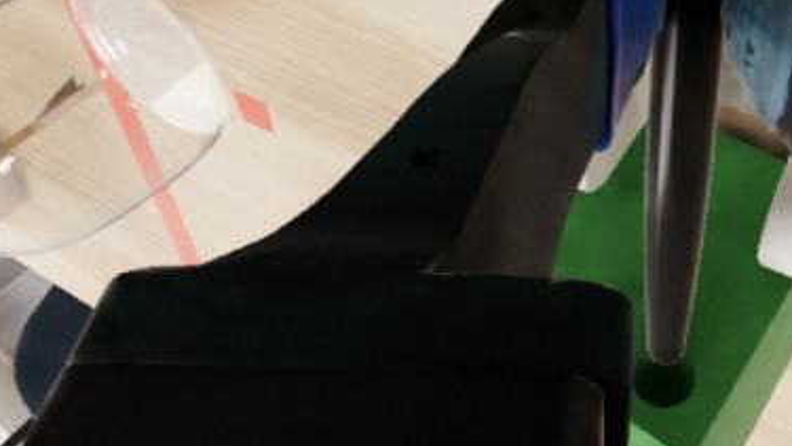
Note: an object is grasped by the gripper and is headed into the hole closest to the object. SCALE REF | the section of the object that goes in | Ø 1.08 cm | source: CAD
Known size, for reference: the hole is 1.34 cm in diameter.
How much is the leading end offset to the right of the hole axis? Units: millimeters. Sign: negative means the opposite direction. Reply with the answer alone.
0.1
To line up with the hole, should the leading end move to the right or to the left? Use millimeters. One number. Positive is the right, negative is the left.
-0.1
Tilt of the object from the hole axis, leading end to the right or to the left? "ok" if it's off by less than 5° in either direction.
ok
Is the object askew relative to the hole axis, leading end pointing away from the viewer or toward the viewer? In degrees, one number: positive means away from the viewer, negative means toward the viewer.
-12
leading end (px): (665, 355)
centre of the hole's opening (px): (663, 374)
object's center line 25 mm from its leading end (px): (672, 257)
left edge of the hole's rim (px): (630, 369)
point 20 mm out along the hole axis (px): (668, 318)
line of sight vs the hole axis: 28°
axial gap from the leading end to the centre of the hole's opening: 7.6 mm
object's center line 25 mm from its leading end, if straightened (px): (672, 279)
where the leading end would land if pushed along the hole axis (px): (663, 375)
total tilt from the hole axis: 12°
